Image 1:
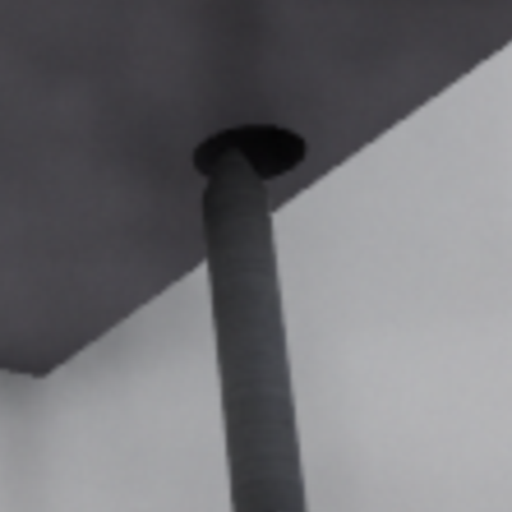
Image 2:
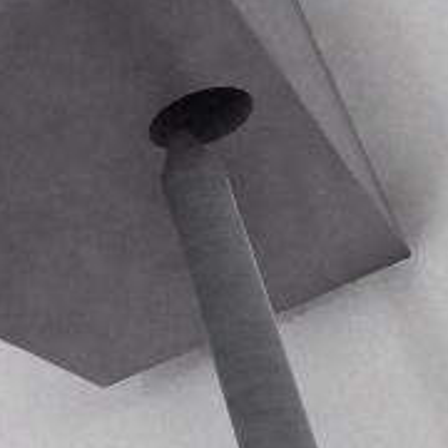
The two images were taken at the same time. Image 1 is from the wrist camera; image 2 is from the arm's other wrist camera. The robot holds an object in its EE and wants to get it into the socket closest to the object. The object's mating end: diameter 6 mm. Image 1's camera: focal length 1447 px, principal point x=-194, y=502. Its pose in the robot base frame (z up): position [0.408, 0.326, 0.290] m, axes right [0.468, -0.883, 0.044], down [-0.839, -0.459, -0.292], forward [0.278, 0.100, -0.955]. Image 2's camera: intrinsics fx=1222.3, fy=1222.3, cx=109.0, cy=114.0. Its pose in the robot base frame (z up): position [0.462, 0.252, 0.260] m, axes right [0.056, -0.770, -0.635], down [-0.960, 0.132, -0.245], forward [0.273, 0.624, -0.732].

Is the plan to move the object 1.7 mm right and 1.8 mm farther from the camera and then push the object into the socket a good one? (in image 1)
No. Tilt the object's back end 3.8° left and 5.7° farther from the camera, pivoting on its leading end. Then make that move, and slide it straight in.
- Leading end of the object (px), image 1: x=230, y=154
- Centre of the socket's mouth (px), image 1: x=248, y=155
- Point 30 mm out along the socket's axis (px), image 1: x=258, y=453
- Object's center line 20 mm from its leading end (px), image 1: x=250, y=339
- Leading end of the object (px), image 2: x=179, y=134
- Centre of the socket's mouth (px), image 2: x=201, y=119
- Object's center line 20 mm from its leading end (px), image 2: x=237, y=320
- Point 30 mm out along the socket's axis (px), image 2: x=312, y=420
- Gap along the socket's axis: 0.8 mm
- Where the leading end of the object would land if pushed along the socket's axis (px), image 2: x=176, y=128
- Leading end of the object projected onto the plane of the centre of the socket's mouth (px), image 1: x=229, y=147
